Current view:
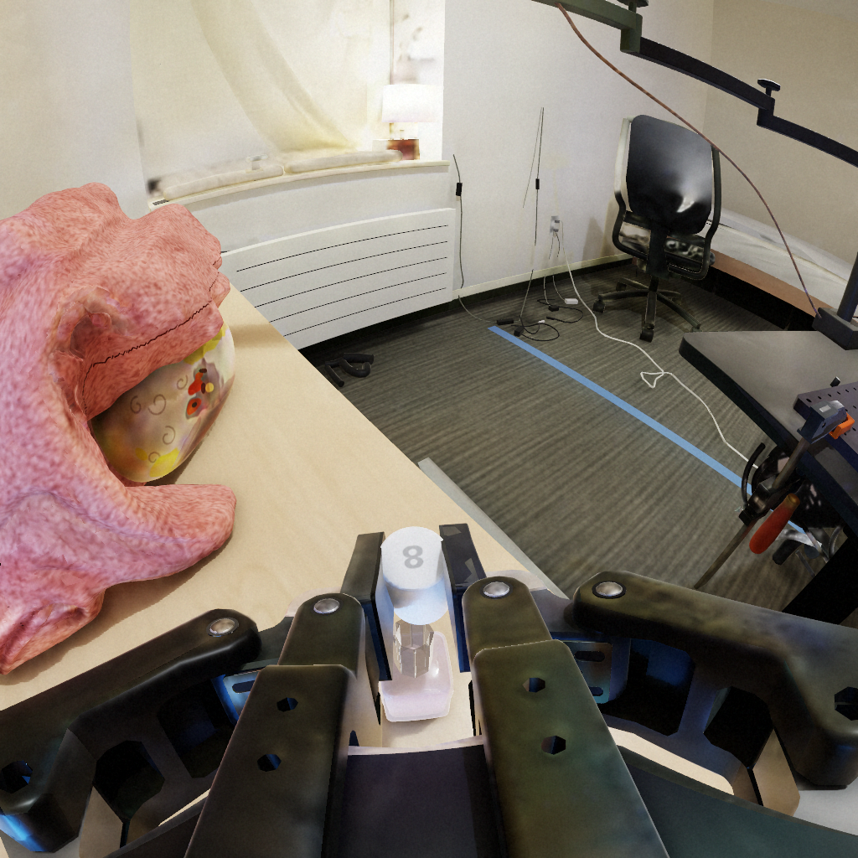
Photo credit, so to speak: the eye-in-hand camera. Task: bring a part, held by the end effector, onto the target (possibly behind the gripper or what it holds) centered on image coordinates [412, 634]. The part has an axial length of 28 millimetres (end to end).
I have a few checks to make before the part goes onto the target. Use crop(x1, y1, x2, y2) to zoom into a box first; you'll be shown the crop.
crop(280, 460, 510, 690)
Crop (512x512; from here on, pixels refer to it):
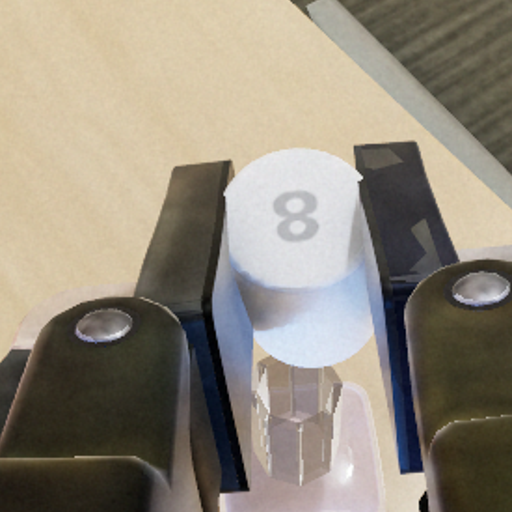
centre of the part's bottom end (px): (312, 303)
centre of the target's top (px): (294, 388)
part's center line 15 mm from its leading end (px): (304, 260)
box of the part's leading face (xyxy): [245, 241, 381, 368]
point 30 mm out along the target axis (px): (291, 284)
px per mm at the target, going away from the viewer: 6.3
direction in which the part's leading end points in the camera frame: [0.05, 0.66, 0.75]
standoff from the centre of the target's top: 16 mm
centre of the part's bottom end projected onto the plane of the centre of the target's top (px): (312, 357)
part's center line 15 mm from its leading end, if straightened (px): (312, 242)
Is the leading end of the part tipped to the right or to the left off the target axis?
right
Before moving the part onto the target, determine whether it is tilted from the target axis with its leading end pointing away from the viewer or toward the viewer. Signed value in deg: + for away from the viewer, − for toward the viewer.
9
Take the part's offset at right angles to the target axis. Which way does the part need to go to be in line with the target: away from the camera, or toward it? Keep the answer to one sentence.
It needs to go toward the camera.
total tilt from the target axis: 10 degrees
